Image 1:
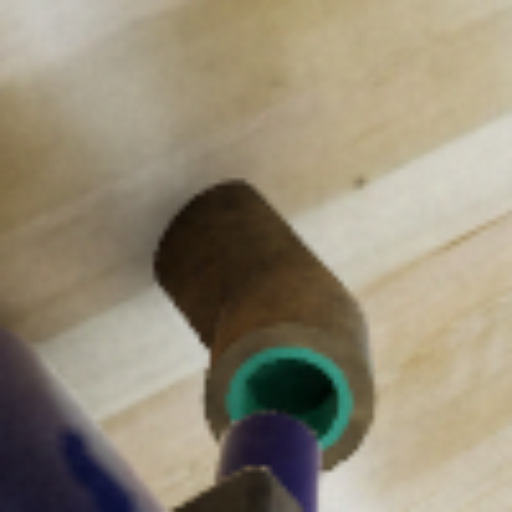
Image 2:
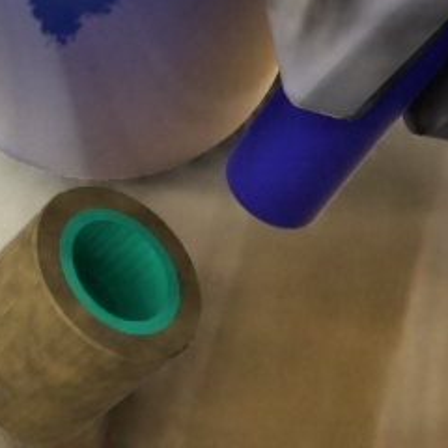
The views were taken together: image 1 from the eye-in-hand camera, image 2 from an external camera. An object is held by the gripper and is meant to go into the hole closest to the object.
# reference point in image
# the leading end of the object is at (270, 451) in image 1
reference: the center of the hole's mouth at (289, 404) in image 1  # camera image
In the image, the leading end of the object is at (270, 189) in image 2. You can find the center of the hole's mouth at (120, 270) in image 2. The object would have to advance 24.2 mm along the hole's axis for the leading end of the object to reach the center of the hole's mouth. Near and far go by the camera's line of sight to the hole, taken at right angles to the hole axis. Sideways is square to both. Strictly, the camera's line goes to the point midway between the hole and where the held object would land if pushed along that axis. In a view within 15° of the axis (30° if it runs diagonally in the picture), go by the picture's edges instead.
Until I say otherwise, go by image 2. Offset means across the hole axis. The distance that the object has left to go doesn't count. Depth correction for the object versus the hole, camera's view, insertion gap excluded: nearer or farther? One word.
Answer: nearer
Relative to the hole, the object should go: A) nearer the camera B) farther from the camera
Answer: A
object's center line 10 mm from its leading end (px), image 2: (312, 133)
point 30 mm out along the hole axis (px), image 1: (283, 510)
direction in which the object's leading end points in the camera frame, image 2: [-0.37, 0.70, 0.62]
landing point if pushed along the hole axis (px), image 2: (155, 287)
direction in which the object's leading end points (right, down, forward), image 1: [0.11, -0.54, 0.83]
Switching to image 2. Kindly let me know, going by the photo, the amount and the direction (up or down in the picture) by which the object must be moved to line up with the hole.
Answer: Up, 4.5 mm
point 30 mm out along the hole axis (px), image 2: (261, 143)
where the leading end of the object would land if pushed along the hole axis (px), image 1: (276, 371)
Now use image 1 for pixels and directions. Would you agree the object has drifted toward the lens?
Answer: Yes
